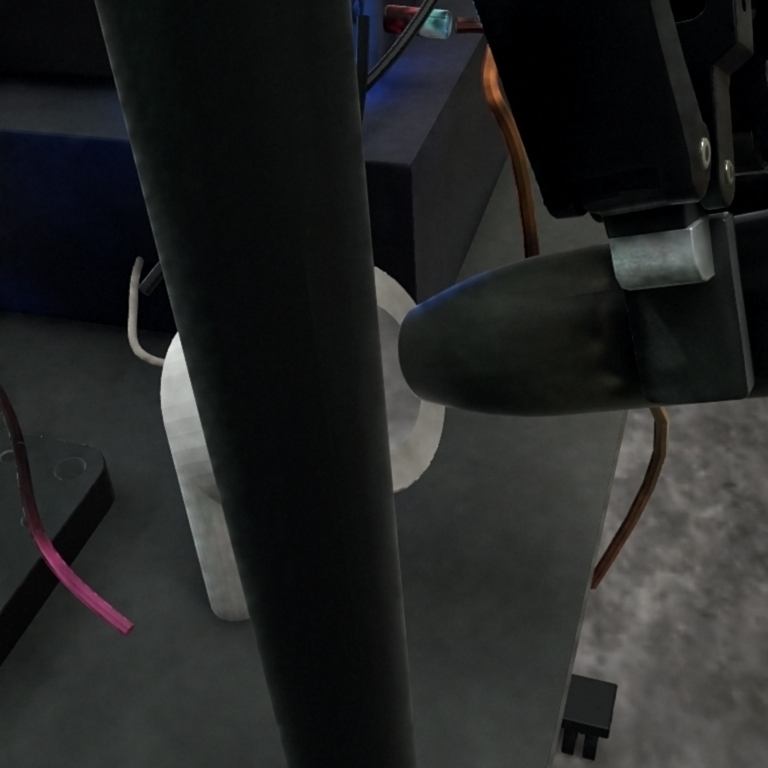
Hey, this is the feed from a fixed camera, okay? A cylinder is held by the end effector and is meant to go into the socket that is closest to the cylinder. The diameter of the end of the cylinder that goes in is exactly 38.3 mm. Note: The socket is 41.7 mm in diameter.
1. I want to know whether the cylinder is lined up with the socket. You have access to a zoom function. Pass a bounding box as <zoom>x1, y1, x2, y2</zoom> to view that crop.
<zoom>230, 150, 690, 610</zoom>
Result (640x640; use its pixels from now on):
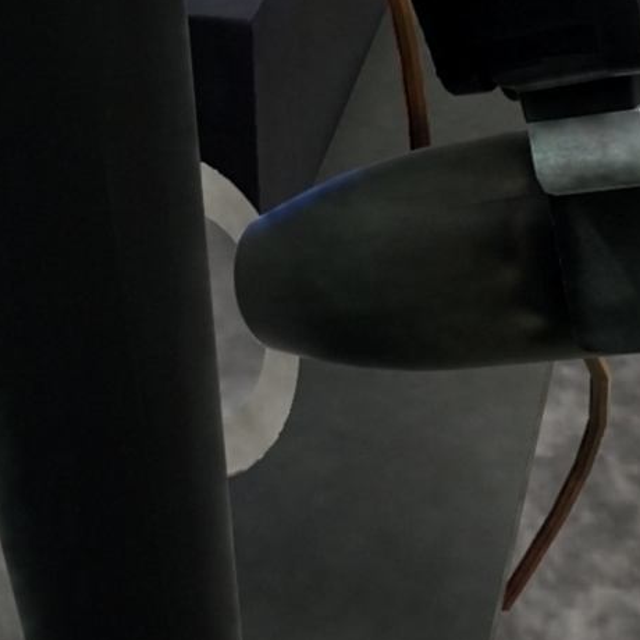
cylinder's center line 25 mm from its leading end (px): [383, 267]
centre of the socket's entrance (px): [197, 313]
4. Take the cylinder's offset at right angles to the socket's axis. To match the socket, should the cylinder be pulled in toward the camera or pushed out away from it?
Pulled in
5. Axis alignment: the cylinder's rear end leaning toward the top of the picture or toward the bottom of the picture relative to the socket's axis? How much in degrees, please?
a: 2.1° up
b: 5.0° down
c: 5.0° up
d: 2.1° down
b
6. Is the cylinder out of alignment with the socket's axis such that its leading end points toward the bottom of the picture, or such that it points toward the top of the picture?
up
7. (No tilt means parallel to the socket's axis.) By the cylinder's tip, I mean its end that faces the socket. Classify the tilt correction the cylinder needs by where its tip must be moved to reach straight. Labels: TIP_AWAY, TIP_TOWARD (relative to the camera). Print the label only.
TIP_AWAY
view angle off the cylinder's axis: 57.4°
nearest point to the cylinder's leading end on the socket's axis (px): [265, 296]
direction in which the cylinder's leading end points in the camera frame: [-0.81, 0.11, 0.57]
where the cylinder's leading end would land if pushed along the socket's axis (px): [198, 302]
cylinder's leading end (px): [265, 285]
